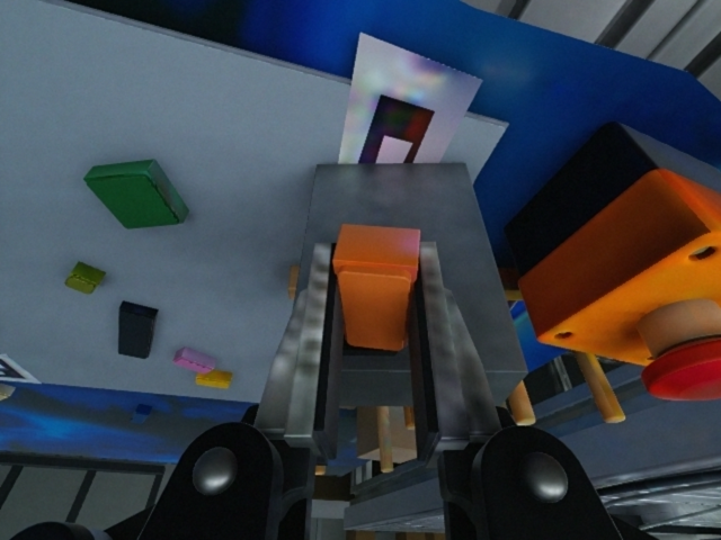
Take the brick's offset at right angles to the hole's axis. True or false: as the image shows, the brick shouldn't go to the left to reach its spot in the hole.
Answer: False
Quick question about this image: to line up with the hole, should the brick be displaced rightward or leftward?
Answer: It should be displaced leftward.
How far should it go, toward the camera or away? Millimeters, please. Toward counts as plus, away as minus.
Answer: -9.7 mm
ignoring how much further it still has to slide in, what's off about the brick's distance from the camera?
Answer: it's too close
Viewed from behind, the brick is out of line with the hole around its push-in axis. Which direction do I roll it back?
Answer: Counterclockwise
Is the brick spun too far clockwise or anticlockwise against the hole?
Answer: clockwise
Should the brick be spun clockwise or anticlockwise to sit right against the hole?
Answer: anticlockwise
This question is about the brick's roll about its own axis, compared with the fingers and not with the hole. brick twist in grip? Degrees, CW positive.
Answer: +7°
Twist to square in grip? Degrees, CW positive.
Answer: -7°
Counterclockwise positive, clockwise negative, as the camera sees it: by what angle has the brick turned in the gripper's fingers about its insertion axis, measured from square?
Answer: -7°
